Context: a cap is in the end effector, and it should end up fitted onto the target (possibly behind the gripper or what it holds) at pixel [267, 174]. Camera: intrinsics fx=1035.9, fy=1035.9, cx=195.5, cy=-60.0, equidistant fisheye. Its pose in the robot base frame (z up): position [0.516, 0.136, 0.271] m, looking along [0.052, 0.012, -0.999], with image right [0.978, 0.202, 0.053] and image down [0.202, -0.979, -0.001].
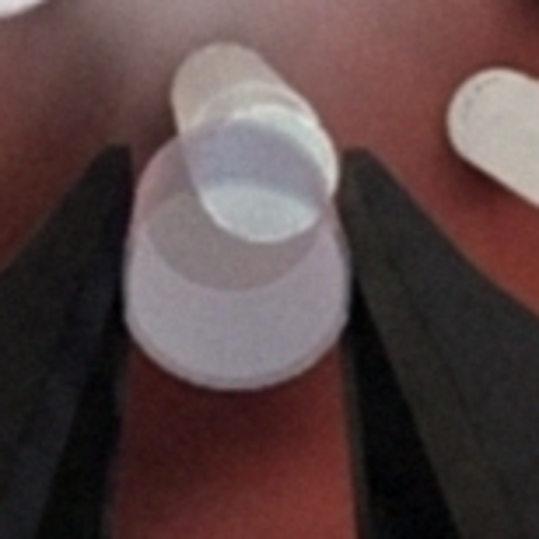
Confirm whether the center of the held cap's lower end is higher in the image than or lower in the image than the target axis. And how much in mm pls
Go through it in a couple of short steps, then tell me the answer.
Leading end at (233,211), target at (267,174)
Gap along the axis ≈ 30.0 mm
Pushed straight on, it lands at (216,162)
Its miss has a component of 13.2 px up in the image
Scale that way ≈ 6.15 px/mm
Offset = 13.2 / 6.15 = 2.1 mm
So: Higher, 2.1 mm

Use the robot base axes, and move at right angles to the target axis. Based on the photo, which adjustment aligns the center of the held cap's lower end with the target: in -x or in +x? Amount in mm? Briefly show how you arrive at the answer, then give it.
Move right ≈ 8.1 mm, along [0.98, 0.20, 0.00]
Move down in the image ≈ 2.1 mm, along [0.20, -0.98, 0.00]
x: 8.1 × 0.98 + 2.1 × 0.2 = 8.4 mm
So: +x, 8.4 mm

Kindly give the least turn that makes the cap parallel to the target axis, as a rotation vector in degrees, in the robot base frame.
[-6, 3, 0]

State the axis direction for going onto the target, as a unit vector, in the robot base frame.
[0.00, 0.00, -1.00]

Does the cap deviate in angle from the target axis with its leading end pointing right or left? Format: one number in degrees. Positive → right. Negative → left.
4

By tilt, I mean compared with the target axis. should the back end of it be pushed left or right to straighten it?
right

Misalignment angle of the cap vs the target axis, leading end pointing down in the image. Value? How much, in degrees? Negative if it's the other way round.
-6

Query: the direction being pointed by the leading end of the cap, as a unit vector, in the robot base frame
[0.05, 0.11, -0.99]

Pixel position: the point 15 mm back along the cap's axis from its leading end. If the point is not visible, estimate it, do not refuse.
(235,256)

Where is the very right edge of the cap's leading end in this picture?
(330,210)

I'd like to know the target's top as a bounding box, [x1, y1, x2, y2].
[197, 105, 337, 241]

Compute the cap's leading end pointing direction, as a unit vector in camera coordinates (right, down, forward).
[0.02, -0.10, 1.00]

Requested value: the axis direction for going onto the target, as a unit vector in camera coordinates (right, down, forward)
[-0.05, 0.00, 1.00]

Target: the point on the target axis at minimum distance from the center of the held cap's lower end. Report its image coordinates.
(295,225)

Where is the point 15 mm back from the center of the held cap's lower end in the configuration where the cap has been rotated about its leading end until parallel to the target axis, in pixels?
(245,244)
